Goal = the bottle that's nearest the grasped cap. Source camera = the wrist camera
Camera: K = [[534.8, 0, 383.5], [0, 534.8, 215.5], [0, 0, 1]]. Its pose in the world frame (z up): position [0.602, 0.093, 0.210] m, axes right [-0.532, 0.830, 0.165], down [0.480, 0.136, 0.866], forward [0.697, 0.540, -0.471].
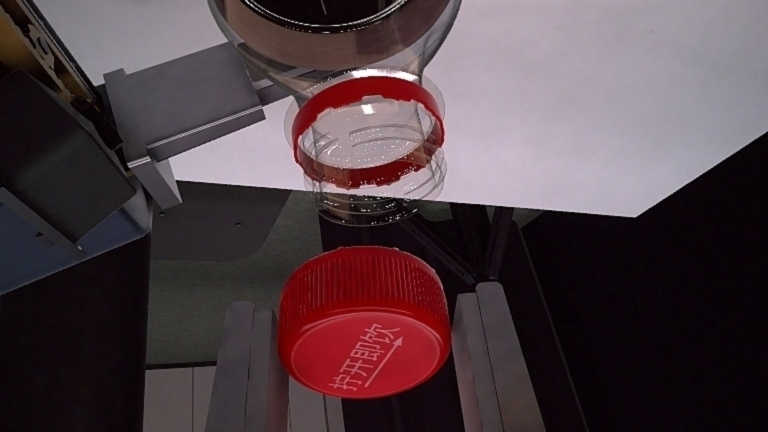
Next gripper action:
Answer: Tilt the grasped cap's tail end 4 degrees right and 19 degrees away from the camera, pivoting on its leading end. Move the grasped cap 6.3 mm right and 7.4 mm towards the camera. Then guide it straight on.
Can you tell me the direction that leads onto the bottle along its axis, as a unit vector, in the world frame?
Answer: [0.00, 0.00, -1.00]
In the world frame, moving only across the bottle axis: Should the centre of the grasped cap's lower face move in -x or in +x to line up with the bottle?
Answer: -x
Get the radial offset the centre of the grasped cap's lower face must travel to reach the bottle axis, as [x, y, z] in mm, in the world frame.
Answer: [-9.7, 0.8, 0.0]
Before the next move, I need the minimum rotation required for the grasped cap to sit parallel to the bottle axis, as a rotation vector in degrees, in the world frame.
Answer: [-14, 13, 0]
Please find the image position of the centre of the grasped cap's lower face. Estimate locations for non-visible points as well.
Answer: (362, 300)
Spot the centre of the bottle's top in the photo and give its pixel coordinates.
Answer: (379, 195)
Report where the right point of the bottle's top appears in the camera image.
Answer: (445, 183)
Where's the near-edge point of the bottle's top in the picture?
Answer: (374, 156)
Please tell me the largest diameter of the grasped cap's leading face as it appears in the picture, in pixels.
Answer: 161 px
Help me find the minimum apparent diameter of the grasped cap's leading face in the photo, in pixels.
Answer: 102 px
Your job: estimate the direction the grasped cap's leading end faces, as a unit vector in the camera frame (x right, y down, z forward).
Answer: [-0.07, -0.68, 0.73]
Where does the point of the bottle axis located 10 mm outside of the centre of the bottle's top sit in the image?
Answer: (388, 242)
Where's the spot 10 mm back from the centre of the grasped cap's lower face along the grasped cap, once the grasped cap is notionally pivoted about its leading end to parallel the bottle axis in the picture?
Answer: (371, 353)
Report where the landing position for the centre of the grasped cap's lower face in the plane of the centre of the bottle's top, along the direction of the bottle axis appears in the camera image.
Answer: (350, 219)
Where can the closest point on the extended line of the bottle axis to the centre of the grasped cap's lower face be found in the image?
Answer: (395, 279)
